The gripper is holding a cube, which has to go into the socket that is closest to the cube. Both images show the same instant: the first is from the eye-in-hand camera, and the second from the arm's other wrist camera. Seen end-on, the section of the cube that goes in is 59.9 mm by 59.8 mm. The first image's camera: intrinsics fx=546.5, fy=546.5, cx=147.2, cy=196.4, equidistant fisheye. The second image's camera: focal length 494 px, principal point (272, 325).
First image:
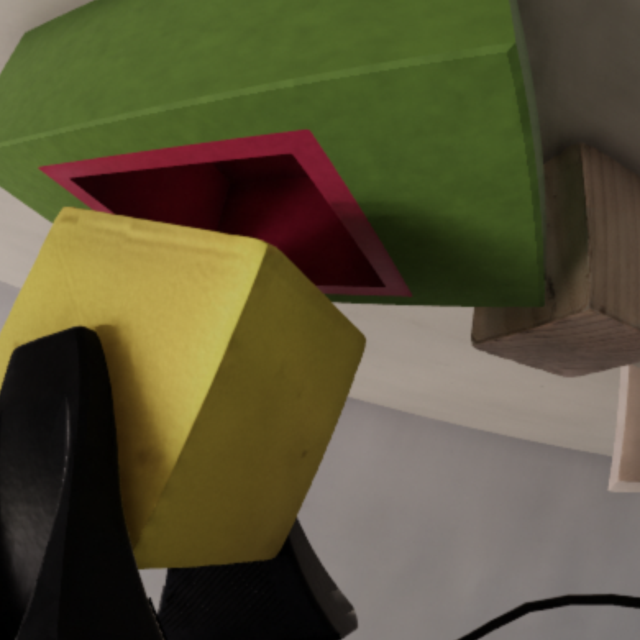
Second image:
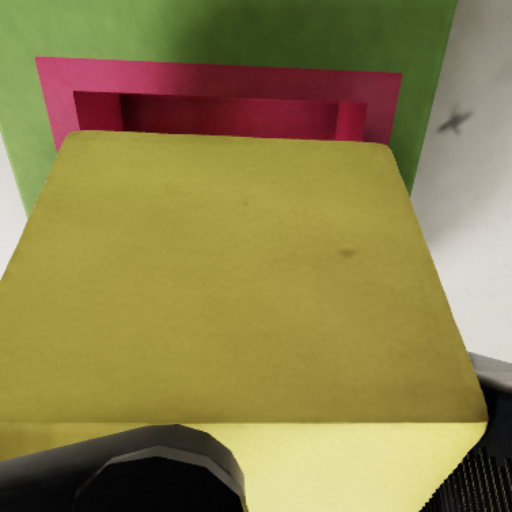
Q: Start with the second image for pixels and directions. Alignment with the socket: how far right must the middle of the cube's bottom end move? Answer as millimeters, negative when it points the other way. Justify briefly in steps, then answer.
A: Leading end at (231, 256), socket at (224, 227)
Gap along the axis ≈ 10.0 mm
Pushed straight in, it lands at (232, 234)
Its miss has a component of 9.1 px right
Scale that way ≈ 4.11 px/mm
Offset = 9.1 / 4.11 = 2.2 mm
So: -2.2
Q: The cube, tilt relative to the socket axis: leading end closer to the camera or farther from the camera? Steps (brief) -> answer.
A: If it were straight, the cube would be seen about 33° from end-on
It's seen about 41° from end-on
Its back end leans 41 - 33 = 8° farther from the camera, so its leading end points closer to the camera
So: Closer
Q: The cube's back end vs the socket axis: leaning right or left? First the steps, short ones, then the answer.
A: Leading end at (231, 256)
30 mm back along its center line: (229, 360)
If it were straight, that would be at (224, 344)
The difference has a component of 6.6 px right
At about 5.34 px/mm, that's 6.6 / 5.34 = 1.2 mm
Its back end leans asin(1.2 / 30) = 2° that way, so its leading end points left
So: Right
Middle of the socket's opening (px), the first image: (233, 235)
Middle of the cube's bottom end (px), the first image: (221, 275)
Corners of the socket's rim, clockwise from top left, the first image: (68, 178), (291, 152), (386, 287), (201, 280)
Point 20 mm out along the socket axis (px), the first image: (211, 311)
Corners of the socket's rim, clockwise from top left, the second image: (70, 90), (368, 102), (332, 324), (118, 320)
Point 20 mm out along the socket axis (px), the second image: (219, 274)
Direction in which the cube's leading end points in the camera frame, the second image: [-0.05, -0.76, 0.65]
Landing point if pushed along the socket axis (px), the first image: (231, 239)
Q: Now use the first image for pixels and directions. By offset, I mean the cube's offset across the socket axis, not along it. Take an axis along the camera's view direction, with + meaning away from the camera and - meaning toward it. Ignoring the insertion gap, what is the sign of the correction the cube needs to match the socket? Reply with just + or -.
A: -
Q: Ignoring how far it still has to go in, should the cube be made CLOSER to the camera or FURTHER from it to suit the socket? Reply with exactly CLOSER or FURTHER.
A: CLOSER
